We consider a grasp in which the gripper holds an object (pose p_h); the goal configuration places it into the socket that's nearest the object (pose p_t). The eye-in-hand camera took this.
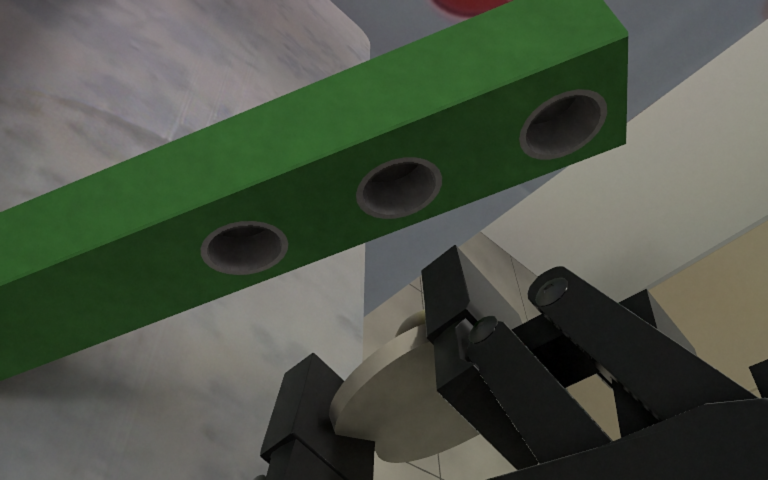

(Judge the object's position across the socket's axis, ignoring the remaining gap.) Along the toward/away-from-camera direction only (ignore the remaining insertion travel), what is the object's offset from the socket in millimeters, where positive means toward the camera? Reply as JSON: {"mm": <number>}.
{"mm": -7.6}

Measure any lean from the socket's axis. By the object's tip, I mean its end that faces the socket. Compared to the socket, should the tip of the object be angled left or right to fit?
Right.

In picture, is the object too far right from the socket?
No

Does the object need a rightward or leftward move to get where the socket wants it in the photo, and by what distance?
Rightward, 3.8 mm
